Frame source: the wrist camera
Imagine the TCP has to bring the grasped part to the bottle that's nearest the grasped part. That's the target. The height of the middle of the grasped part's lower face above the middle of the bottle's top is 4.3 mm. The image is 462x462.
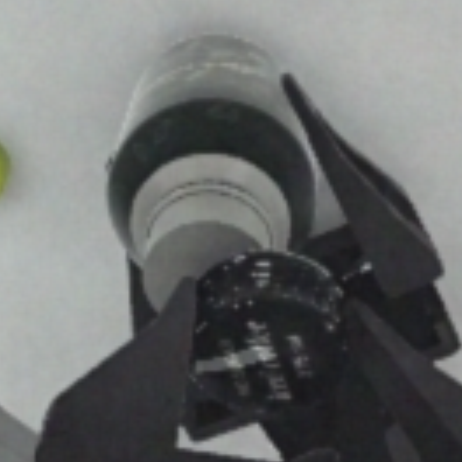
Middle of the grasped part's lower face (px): (264, 304)
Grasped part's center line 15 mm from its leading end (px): (266, 349)
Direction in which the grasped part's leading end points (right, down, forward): [0.07, -0.56, 0.83]
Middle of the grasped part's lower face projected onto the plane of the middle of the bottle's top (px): (263, 295)
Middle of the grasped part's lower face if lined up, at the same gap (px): (207, 288)

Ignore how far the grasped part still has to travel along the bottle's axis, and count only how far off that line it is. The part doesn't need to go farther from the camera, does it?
No, it doesn't.

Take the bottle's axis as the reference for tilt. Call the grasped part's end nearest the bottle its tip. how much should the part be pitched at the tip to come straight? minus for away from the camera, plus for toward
-10°

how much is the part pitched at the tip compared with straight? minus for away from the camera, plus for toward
+10°

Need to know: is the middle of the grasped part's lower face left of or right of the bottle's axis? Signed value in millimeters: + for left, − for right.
-14
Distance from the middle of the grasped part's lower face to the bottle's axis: 15 mm
